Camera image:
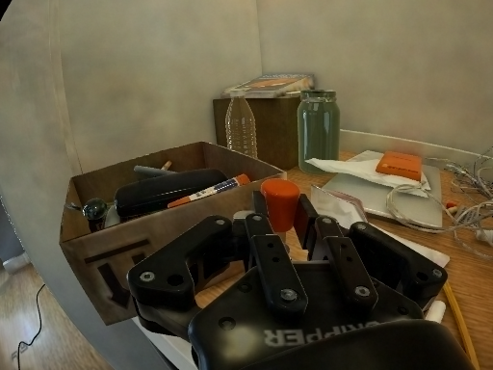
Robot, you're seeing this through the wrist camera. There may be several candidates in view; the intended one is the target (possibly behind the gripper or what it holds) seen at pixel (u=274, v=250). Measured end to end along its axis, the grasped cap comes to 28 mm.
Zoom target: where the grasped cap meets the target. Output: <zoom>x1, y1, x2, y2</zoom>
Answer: <zoom>220, 160, 340, 280</zoom>
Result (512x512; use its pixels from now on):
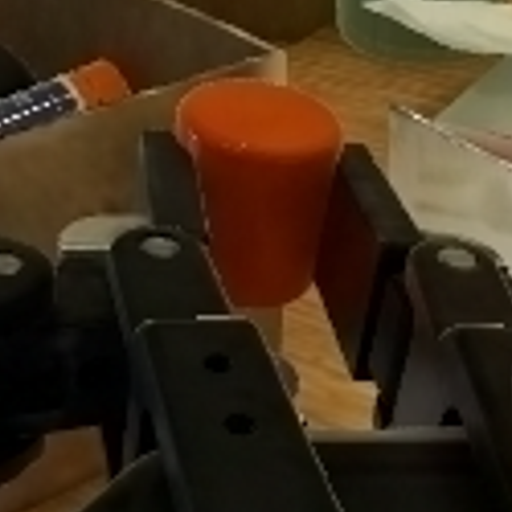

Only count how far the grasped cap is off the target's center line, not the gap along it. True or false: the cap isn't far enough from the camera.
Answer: False

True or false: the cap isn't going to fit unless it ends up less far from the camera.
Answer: True

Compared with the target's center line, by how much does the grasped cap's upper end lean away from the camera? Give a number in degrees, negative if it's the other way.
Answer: -2
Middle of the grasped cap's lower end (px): [236, 261]
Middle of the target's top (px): [233, 383]
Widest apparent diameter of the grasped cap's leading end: 159 px
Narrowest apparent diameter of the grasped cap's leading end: 89 px
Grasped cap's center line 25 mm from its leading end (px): [260, 129]
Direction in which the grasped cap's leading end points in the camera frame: [-0.09, 0.89, 0.45]

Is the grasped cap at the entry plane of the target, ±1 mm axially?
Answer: No
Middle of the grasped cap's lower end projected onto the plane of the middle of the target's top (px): [238, 339]
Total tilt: 10°
